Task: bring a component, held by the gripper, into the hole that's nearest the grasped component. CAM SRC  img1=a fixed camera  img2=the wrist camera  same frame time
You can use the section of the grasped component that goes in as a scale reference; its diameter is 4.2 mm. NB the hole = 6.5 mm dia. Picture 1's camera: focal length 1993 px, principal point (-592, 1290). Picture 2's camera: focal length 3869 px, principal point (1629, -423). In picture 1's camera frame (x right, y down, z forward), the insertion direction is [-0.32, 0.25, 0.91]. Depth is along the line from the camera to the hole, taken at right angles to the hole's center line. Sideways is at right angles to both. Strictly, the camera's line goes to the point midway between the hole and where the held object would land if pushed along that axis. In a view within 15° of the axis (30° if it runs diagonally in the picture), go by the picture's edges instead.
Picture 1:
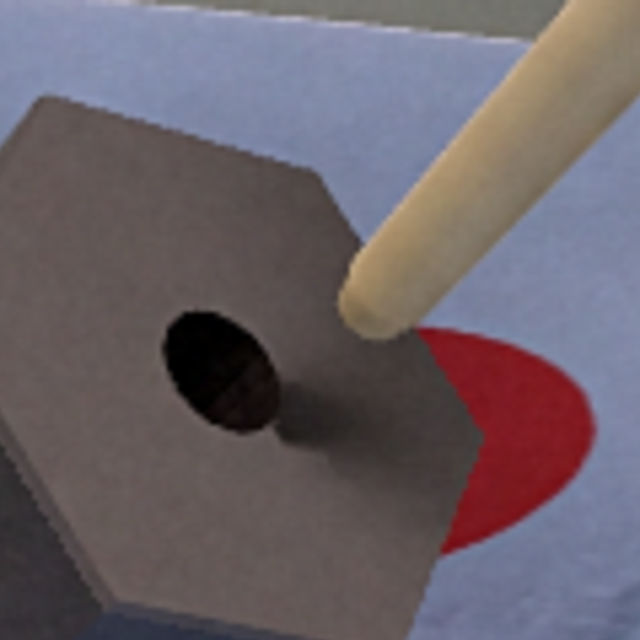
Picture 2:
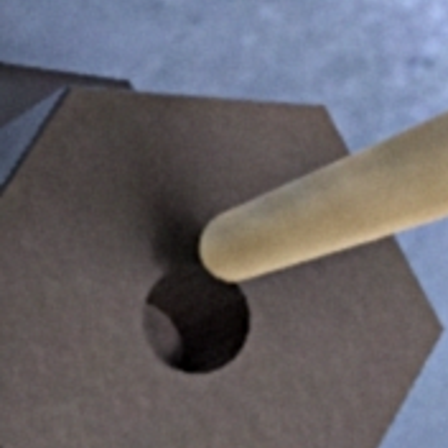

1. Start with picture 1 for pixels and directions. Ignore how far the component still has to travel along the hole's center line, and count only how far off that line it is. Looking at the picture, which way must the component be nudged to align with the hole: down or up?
Up
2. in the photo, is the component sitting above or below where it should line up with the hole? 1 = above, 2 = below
2
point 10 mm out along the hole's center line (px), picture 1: (390, 208)
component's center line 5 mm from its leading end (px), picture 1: (450, 220)
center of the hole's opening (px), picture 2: (197, 319)
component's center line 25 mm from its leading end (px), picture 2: (394, 185)
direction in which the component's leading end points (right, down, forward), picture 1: [-0.27, 0.33, 0.91]
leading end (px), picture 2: (225, 249)
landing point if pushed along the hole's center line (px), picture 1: (274, 399)
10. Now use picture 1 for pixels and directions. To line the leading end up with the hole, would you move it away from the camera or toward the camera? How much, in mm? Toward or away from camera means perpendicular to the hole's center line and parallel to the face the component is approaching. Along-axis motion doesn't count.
toward, 1.4 mm
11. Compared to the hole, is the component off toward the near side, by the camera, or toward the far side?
Toward the far side, 1.4 mm.
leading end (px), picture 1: (365, 314)
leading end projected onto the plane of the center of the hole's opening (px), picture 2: (186, 270)
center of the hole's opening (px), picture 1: (222, 371)
